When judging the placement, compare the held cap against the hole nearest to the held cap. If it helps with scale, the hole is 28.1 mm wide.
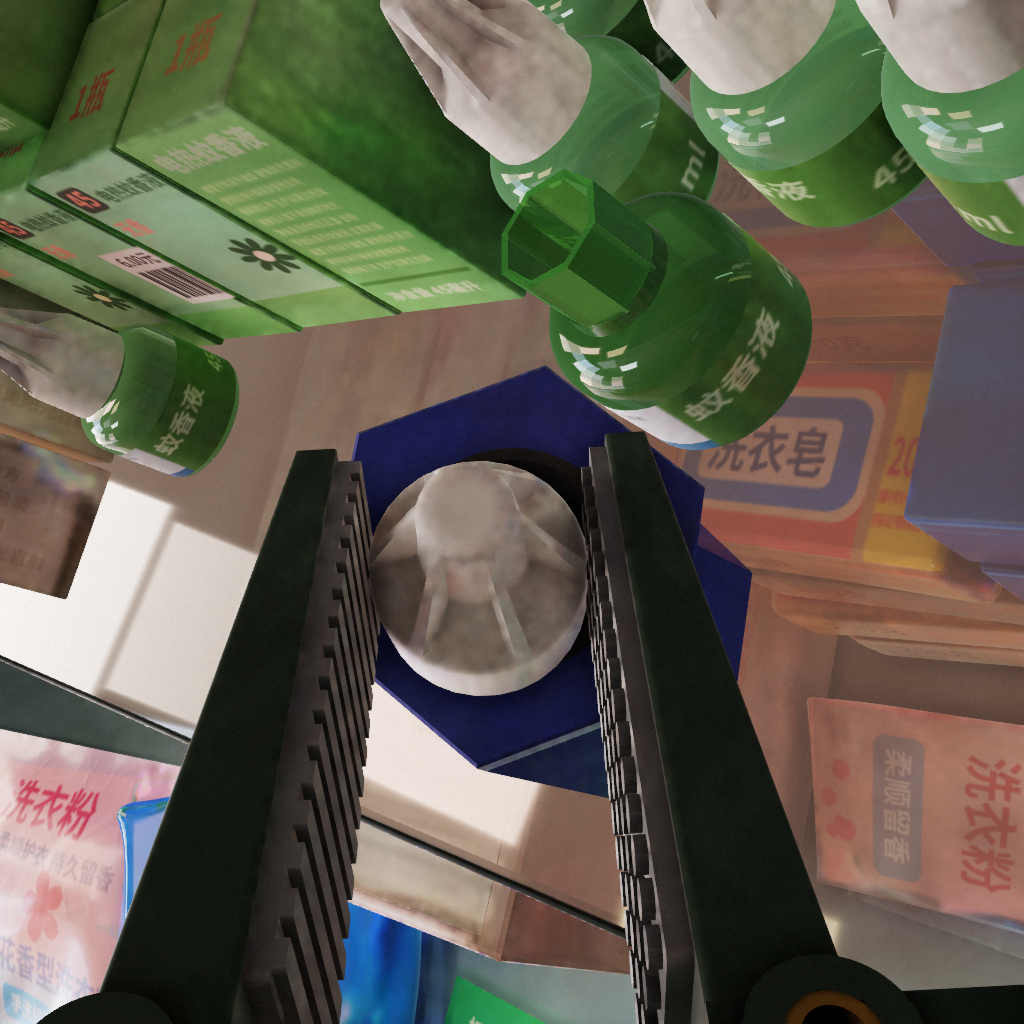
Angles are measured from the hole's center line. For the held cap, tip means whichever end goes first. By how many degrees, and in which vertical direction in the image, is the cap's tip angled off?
3° down
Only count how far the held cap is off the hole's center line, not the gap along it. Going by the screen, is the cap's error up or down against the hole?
The error is down on the screen.
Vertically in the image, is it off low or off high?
Low
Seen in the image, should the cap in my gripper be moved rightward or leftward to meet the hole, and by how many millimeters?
Rightward, 3.7 mm
